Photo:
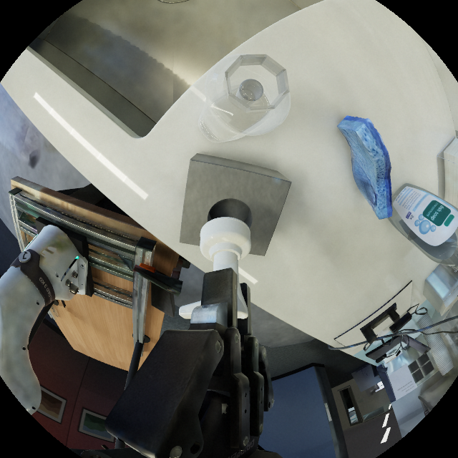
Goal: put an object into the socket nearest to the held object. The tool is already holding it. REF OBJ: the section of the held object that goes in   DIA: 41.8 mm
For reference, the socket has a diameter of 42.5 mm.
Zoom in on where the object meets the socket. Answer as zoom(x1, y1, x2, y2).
zoom(170, 190, 280, 300)
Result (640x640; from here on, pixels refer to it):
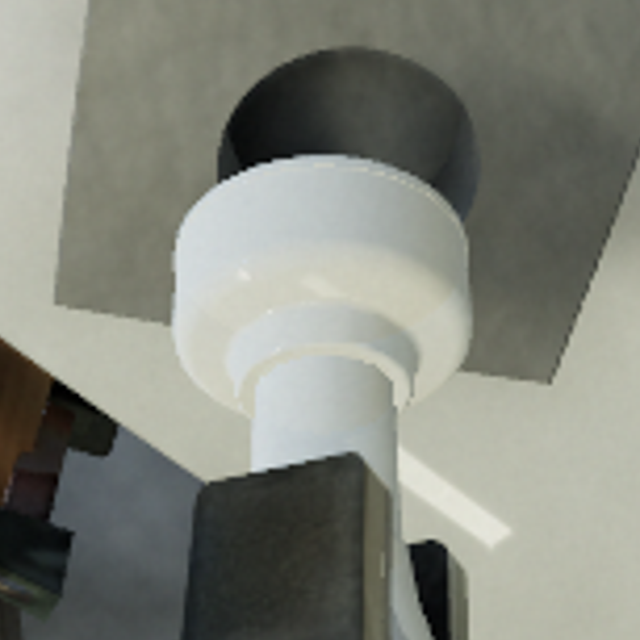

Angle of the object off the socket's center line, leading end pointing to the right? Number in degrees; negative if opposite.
1

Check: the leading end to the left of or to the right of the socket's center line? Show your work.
Leading end at (321, 260), socket at (349, 171)
Gap along the axis ≈ 23.1 mm
Pushed straight in, it lands at (318, 186)
Its miss has a component of 32.0 px to the left
Scale that way ≈ 6.21 px/mm
Offset = 32.0 / 6.21 = 5.2 mm
Answer: left

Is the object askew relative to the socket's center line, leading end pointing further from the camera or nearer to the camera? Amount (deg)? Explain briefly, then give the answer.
Leading end at (321, 260)
30 mm back along its center line: (326, 439)
If it were straight, that would be at (326, 390)
The difference has a component of 56.9 px further from the camera
At about 6.27 px/mm, that's 56.9 / 6.27 = 9.1 mm
Its tail end leans asin(9.1 / 30) = 18° that way, so its leading end points nearer to the camera
Answer: nearer, 18 deg

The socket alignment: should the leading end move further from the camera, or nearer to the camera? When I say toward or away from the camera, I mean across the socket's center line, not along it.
nearer

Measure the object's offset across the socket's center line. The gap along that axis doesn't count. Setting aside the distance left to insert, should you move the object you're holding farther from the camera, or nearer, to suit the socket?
Nearer

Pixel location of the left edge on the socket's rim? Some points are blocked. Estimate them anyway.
(217, 181)

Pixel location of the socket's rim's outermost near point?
(342, 47)

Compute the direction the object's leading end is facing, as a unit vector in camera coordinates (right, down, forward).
[-0.03, -0.73, 0.68]

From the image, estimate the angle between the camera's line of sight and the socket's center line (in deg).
27 deg
